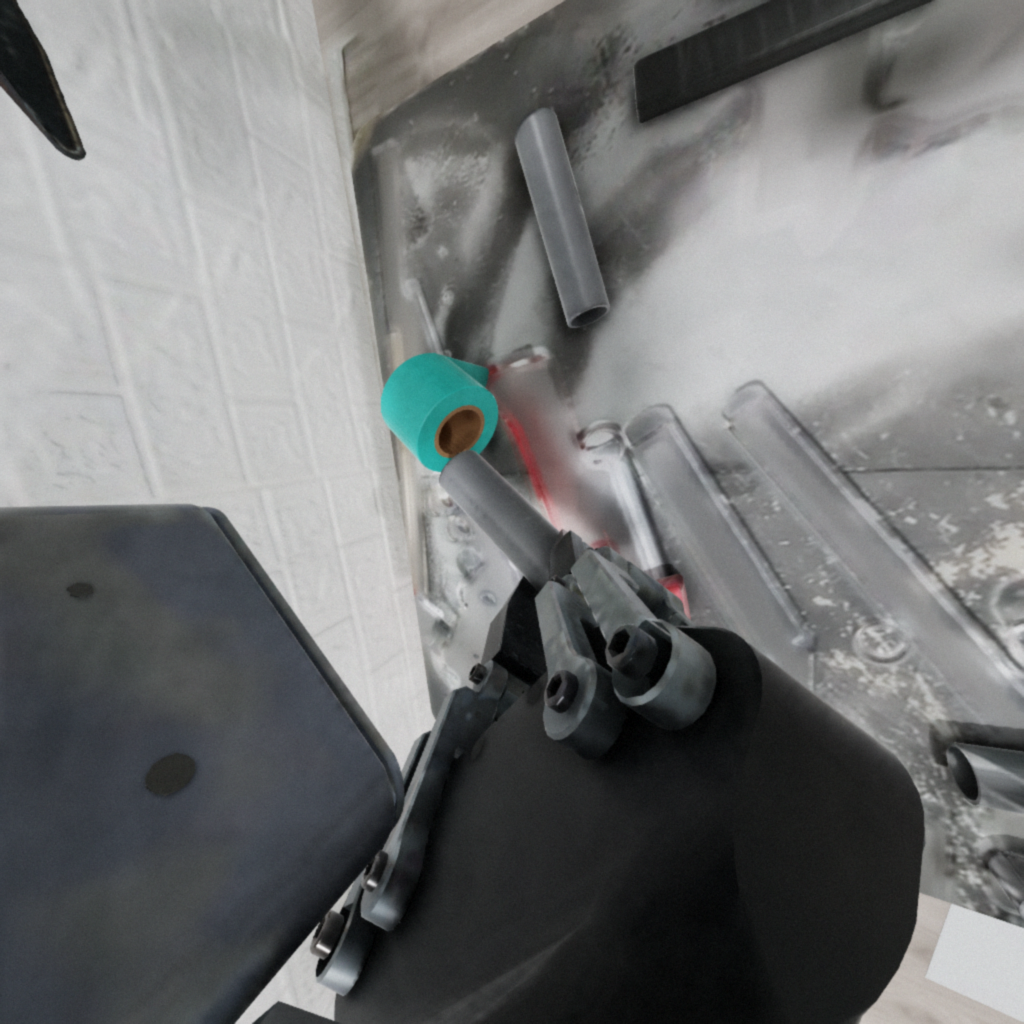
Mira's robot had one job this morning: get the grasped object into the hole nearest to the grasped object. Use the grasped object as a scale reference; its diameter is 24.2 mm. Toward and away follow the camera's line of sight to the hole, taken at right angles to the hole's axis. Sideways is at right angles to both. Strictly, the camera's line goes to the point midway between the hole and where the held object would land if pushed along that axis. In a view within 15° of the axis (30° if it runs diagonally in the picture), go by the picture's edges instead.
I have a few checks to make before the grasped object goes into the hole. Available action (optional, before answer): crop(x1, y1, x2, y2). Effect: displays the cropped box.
crop(340, 340, 600, 600)
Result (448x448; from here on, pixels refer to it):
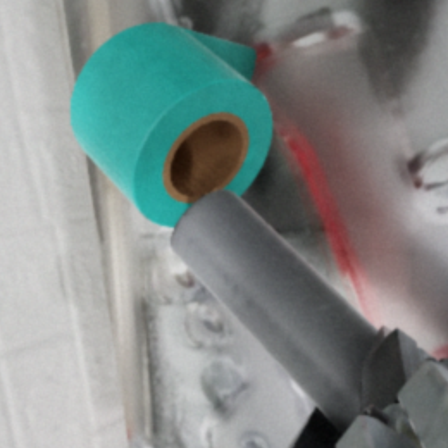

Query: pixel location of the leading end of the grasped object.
[206, 224]

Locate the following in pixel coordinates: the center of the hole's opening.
[207, 159]

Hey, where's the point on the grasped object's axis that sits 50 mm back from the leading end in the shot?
[325, 345]

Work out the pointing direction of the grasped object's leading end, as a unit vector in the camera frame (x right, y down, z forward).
[-0.66, -0.66, 0.37]

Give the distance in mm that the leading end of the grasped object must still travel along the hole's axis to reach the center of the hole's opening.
13.2 mm

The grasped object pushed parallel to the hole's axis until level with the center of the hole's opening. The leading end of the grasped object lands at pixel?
[180, 198]

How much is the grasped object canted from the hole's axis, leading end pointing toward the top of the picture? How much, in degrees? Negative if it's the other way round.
0

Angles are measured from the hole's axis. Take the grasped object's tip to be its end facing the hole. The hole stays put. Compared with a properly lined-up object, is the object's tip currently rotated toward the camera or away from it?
The tip is rotated 4° toward the camera.

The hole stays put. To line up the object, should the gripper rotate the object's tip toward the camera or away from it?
Rotate the tip 4° away from the camera.

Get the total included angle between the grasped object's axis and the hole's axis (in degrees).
4°
